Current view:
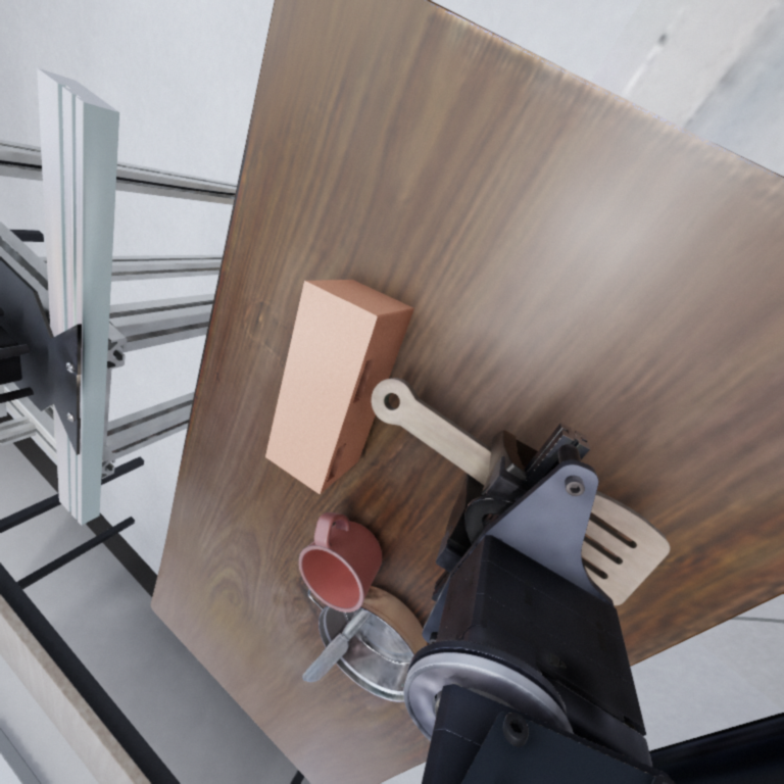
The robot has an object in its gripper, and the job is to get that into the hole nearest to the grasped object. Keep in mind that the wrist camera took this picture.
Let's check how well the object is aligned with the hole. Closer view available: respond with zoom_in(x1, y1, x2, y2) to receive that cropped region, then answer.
zoom_in(320, 320, 540, 540)
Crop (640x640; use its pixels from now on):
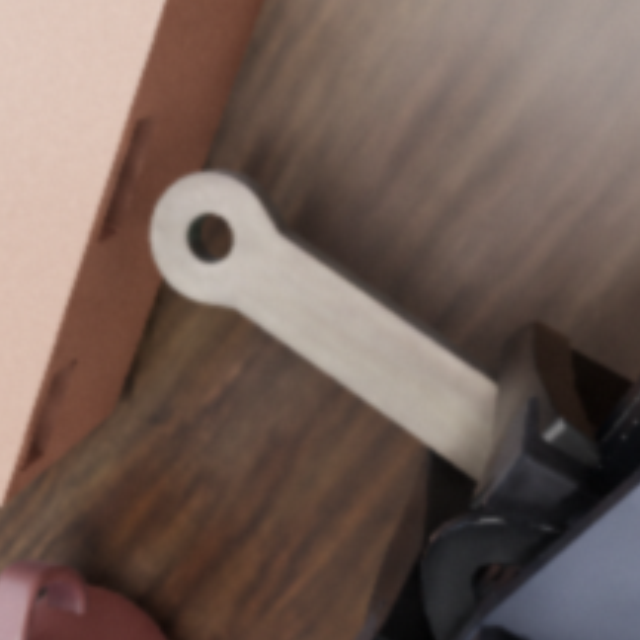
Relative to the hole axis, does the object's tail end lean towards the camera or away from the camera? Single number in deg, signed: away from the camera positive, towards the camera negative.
0
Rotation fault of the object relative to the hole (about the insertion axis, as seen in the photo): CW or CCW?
CW
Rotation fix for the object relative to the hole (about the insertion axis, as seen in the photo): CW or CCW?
CCW
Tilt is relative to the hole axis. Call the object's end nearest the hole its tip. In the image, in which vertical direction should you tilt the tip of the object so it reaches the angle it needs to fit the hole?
Down
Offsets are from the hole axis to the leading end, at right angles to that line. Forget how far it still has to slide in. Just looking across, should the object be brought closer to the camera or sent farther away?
closer
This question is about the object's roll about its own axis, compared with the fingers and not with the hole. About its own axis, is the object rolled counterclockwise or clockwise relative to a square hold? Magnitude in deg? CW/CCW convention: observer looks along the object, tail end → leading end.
12° clockwise
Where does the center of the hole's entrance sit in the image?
(128, 178)
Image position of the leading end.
(165, 200)
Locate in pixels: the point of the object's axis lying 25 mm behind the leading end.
(268, 272)
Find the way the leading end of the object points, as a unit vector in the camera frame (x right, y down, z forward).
[-0.79, -0.54, 0.29]
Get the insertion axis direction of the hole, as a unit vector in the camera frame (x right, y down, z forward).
[-0.84, -0.46, 0.28]
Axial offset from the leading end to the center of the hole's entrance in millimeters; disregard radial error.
7.5 mm
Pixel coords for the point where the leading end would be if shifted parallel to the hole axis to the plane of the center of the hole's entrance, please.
(133, 183)
